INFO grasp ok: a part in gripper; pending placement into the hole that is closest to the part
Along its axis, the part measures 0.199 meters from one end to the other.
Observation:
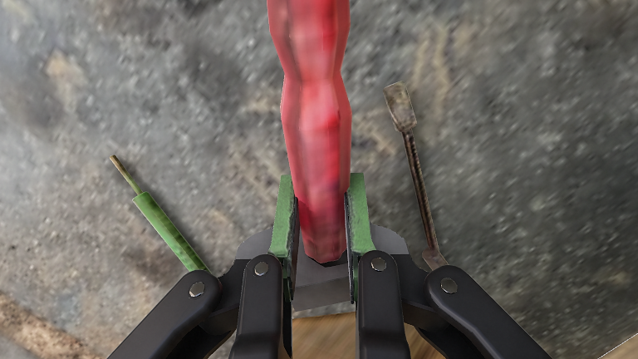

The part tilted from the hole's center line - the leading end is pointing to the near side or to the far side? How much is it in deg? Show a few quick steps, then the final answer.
If it were straight, the part would be seen about 30° from end-on
It's seen about 32° from end-on
Its rear end leans 32 - 30 = 2° to the far side, so its leading end points to the near side
So: Near side, 2 degrees
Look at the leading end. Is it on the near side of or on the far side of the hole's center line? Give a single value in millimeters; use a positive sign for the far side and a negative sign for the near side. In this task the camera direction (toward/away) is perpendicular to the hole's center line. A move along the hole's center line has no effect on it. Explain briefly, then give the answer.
Leading end at (325, 245), hole at (330, 241)
Gap along the axis ≈ 2.0 mm
Pushed straight in, it lands at (325, 246)
Its miss has a component of 4.8 px to the near side
Scale that way ≈ 1.64 px/mm
Offset = 4.8 / 1.64 = 2.9 mm
So: -2.9
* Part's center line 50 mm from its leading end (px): (319, 177)
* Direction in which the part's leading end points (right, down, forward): [0.07, 0.72, 0.69]
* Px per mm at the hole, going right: 1.8
